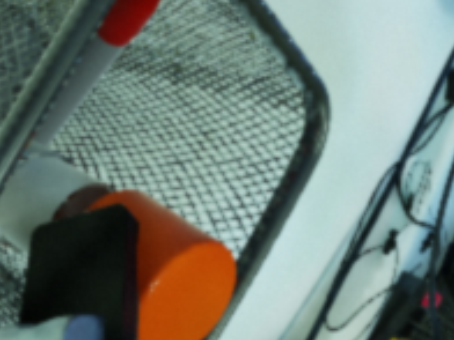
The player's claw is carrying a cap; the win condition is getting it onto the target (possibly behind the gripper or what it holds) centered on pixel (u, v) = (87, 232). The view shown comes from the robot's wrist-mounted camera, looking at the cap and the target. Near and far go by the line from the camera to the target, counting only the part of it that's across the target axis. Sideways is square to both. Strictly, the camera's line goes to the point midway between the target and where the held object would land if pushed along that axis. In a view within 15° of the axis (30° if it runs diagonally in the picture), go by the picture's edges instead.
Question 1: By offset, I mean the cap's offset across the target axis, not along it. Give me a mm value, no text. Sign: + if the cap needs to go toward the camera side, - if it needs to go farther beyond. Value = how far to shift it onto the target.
1.6
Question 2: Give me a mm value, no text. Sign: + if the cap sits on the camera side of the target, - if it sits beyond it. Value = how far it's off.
-1.6
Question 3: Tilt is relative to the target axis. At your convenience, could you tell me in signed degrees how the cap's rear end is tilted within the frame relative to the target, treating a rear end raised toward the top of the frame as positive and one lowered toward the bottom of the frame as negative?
-4°
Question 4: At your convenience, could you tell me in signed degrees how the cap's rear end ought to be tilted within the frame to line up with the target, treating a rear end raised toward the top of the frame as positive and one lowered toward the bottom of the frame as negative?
+4°
